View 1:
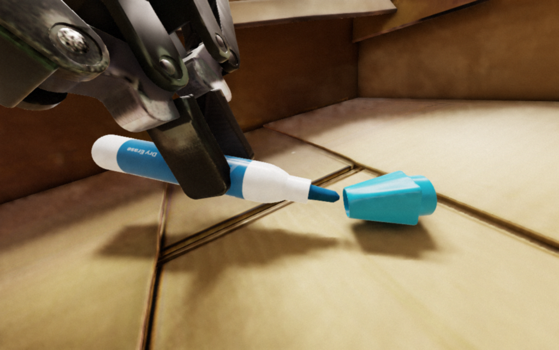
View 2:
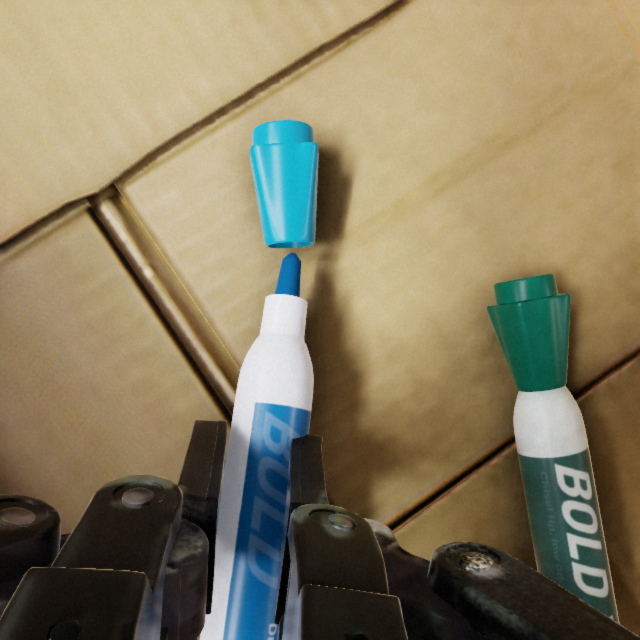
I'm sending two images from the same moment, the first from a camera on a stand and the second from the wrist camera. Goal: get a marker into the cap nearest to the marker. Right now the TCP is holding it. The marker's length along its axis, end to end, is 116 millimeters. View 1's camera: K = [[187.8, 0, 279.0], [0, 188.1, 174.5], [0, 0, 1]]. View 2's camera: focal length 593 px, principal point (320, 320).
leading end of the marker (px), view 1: (339, 197)
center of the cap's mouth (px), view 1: (345, 202)
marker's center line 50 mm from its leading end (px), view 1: (225, 175)
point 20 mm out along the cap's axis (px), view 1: (296, 207)
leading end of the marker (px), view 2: (292, 253)
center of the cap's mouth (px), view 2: (290, 244)
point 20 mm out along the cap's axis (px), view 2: (295, 325)
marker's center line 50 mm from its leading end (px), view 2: (265, 464)
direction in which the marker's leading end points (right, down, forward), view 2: [0.11, -0.96, 0.26]
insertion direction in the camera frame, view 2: [-0.06, -1.00, 0.00]
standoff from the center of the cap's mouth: 2 mm
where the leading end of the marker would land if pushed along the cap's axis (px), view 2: (291, 243)
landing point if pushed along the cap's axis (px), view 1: (345, 197)
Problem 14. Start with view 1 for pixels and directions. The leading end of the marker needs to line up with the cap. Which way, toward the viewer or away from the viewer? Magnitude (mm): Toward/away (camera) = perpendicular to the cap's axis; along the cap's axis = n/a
away, 2 mm
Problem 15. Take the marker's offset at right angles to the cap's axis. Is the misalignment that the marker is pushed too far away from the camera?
No
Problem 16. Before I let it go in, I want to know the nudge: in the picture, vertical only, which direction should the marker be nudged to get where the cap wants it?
Down
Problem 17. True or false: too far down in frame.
False
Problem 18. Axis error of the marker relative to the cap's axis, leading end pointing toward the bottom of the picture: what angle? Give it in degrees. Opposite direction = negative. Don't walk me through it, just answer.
18
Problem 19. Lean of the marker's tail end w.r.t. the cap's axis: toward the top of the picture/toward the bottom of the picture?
up
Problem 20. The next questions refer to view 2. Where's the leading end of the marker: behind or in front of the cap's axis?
in front
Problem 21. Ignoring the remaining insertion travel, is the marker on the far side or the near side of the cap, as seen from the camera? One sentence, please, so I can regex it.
It is on the near side.
